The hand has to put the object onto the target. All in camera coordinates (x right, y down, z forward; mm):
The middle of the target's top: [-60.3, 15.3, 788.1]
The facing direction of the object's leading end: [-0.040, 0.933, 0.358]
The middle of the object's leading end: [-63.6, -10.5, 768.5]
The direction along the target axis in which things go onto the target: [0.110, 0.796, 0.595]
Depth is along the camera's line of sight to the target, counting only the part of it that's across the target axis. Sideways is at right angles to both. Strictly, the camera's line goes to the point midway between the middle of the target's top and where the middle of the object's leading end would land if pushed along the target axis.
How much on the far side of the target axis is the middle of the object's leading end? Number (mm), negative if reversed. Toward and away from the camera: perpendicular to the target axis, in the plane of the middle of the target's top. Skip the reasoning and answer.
-0.2
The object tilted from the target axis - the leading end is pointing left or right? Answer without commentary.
Left
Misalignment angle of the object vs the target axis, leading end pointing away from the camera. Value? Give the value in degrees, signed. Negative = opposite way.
-14
